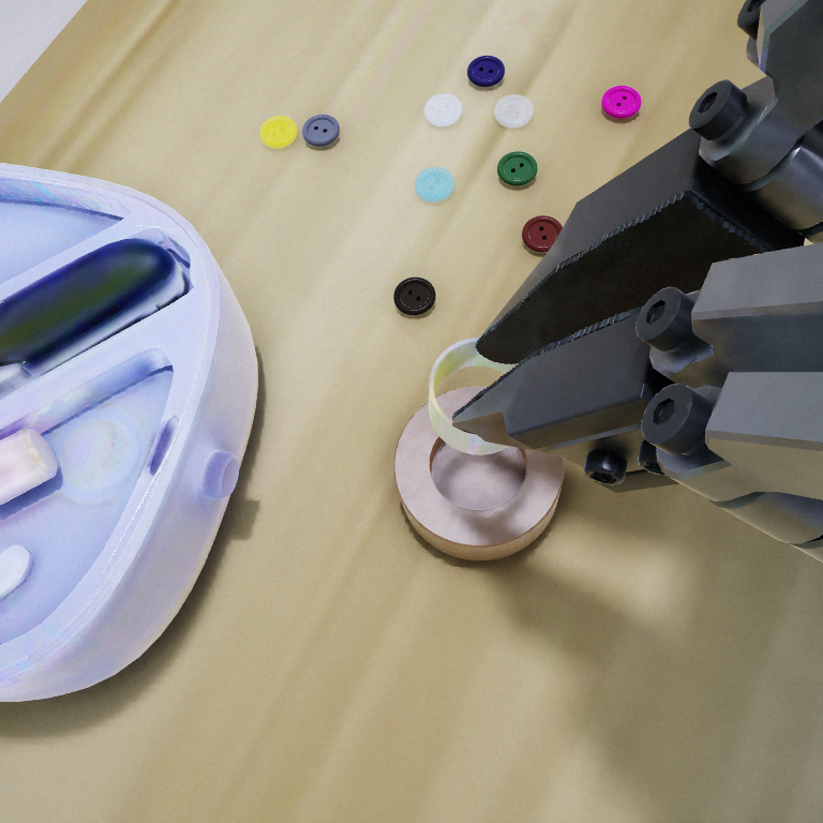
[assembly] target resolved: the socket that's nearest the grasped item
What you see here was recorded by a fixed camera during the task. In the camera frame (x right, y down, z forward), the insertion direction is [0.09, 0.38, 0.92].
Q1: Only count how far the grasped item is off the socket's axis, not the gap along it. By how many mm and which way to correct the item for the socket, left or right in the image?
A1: 0.7 mm left
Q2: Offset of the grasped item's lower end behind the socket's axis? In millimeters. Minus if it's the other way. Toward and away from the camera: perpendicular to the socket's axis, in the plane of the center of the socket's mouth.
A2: 1.6
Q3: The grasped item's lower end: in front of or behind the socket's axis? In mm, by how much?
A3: Behind, 1.6 mm
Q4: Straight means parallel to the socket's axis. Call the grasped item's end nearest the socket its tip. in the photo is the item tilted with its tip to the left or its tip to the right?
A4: left
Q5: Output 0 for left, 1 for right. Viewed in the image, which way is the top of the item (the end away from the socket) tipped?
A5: 1
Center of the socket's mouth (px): [477, 462]
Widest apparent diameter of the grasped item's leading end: 100 px
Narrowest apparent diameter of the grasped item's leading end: 92 px
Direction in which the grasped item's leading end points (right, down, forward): [0.01, 0.38, 0.93]
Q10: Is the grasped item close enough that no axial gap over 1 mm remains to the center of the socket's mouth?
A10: No
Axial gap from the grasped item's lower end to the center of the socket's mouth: 28.9 mm
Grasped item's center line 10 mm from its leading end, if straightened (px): [477, 386]
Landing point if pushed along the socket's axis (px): [480, 455]
